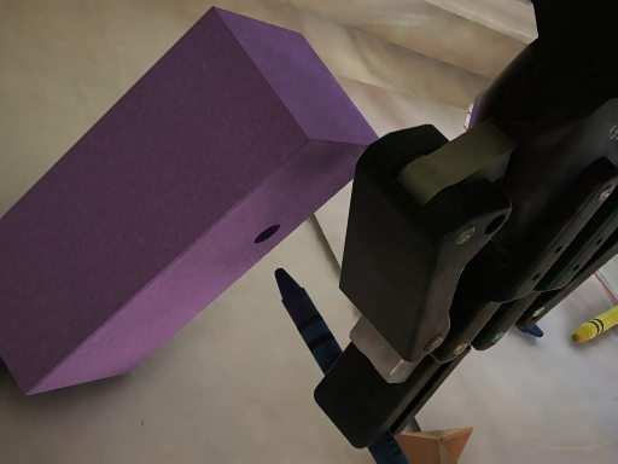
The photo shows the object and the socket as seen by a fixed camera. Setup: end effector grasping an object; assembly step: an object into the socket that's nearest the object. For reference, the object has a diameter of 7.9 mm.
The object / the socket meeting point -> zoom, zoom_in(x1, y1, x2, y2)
zoom_in(210, 190, 380, 360)
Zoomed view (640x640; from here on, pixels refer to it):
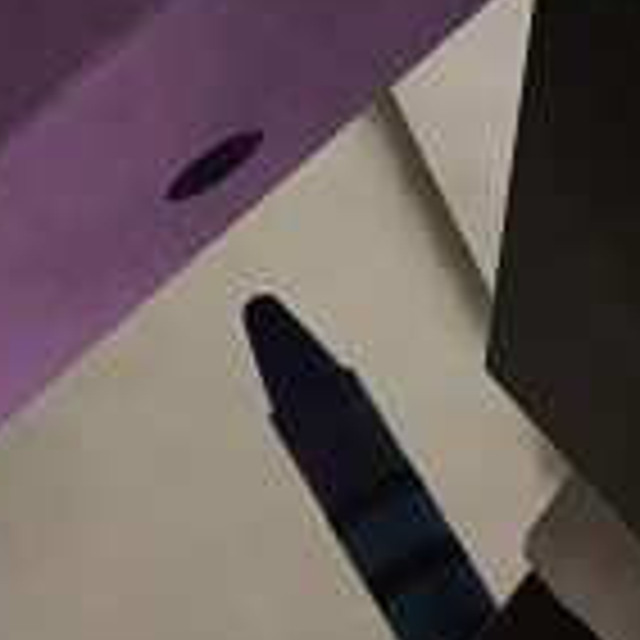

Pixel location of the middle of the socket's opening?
(214, 166)

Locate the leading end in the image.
(254, 298)

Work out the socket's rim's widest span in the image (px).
118 px

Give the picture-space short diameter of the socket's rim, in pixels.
32 px

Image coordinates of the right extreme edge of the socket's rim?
(263, 132)

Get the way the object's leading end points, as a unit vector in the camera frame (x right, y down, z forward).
[-0.50, -0.81, 0.31]

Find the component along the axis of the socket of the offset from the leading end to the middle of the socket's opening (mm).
8.3 mm

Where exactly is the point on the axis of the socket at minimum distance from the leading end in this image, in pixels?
(274, 252)

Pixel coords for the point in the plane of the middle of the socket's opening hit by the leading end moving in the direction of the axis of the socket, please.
(195, 214)

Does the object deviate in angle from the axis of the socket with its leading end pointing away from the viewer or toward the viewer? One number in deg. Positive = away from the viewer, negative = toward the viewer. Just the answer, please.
3

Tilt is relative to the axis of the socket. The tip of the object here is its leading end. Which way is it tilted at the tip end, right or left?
right

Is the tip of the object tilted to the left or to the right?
The tip is tilted to the right.

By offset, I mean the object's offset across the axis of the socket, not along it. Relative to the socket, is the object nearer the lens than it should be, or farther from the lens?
Farther

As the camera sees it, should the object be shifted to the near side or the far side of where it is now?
the near side
